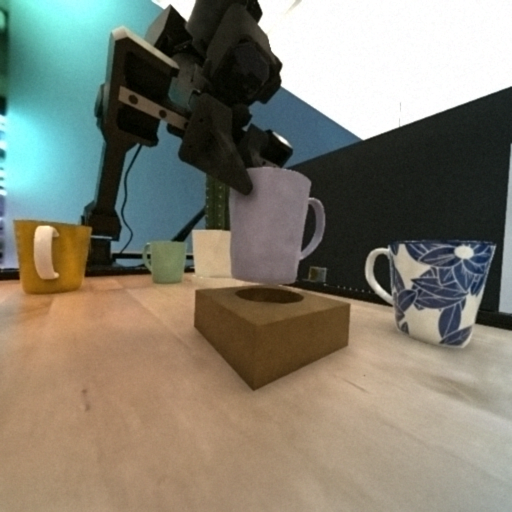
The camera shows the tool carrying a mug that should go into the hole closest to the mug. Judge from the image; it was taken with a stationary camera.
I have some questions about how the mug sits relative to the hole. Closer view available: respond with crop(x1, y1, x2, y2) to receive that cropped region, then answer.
crop(150, 120, 360, 330)
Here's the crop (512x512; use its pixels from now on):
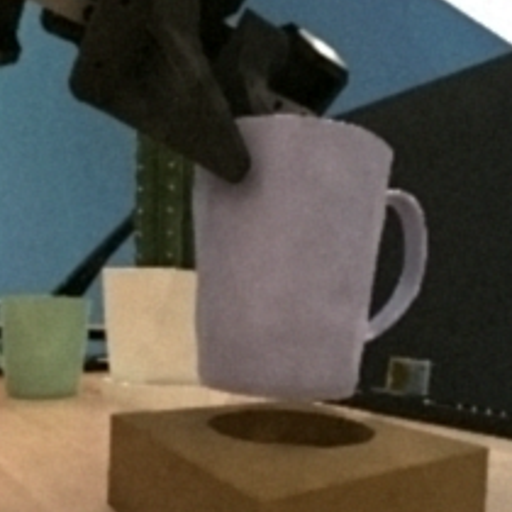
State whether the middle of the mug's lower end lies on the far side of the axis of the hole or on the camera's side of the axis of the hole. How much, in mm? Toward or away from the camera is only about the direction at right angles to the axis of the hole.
Hard to tell from this view: probably between 12.0 mm to the camera's side and 8.0 mm to the far side. I'd look again from closer, or from another side.
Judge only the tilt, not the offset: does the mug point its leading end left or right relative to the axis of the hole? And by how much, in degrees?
Left, 1.2°
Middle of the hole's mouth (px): [290, 425]
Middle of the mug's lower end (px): [275, 385]
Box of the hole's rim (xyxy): [207, 409, 375, 447]
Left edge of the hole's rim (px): [208, 420]
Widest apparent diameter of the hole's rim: 169 px
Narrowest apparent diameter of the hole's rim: 37 px
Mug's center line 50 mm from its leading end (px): [283, 273]
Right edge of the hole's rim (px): [374, 430]
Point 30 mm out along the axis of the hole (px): [294, 357]
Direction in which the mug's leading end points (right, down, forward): [-0.07, 1.00, 0.03]
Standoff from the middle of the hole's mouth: 16.8 mm
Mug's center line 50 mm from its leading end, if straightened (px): [281, 273]
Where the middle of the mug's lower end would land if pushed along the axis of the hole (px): [273, 423]
